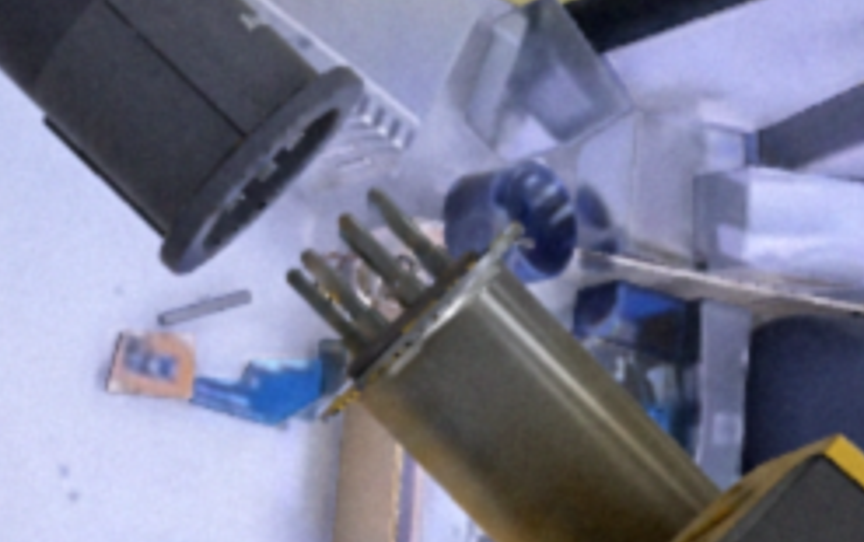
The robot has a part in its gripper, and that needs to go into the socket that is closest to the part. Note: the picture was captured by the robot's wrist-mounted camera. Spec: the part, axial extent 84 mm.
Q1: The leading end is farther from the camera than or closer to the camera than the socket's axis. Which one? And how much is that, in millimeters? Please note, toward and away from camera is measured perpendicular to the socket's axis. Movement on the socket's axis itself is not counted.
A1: Unclear from this view: probably between 20 mm closer and 8 mm closer. I'd look again from closer, or from another side.
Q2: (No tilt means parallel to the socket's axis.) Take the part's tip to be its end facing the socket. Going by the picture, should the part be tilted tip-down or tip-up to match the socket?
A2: tip-down
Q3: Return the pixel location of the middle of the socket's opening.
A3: [270, 179]
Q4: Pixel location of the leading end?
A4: [331, 229]
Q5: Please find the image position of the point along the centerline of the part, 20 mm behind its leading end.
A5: [465, 369]
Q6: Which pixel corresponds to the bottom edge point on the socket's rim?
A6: [203, 248]
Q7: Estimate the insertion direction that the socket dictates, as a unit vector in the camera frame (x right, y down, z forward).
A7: [-0.72, -0.70, -0.01]
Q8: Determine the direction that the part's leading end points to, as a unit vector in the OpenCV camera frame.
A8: [-0.70, -0.72, -0.04]
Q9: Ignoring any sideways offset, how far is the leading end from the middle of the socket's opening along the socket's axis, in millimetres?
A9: 10 mm
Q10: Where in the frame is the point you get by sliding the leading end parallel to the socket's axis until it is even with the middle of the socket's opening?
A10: [263, 163]
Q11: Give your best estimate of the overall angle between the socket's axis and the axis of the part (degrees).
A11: 2
